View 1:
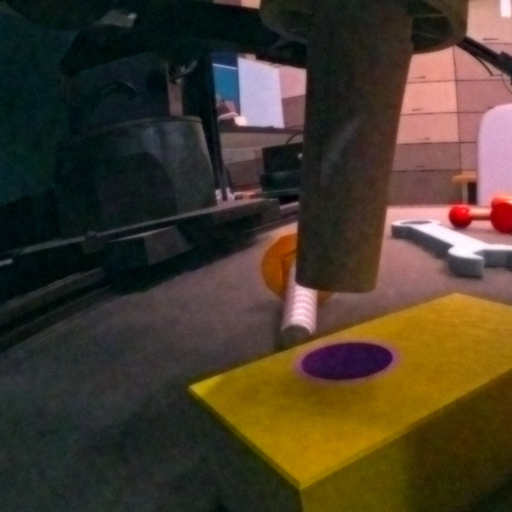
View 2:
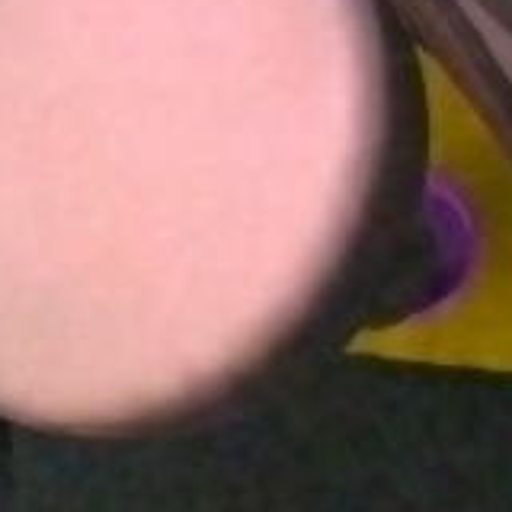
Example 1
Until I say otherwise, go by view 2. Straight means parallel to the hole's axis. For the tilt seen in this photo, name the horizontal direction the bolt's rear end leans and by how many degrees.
Left, 11°
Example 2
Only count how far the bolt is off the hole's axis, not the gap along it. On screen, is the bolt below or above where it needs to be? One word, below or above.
below
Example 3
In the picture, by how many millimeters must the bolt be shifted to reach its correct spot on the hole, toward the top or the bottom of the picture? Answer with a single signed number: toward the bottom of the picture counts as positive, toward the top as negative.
-3.0 mm
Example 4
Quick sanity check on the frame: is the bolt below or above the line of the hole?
Below
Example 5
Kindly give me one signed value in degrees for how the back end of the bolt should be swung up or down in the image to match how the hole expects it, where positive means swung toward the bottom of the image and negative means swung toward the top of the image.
+4°
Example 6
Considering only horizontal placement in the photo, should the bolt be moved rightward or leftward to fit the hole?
It should be moved rightward.
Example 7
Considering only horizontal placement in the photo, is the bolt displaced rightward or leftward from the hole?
It's displaced leftward.
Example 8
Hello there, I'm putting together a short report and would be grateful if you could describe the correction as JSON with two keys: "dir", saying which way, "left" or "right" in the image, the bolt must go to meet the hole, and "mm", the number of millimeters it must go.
{"dir": "right", "mm": 1.8}
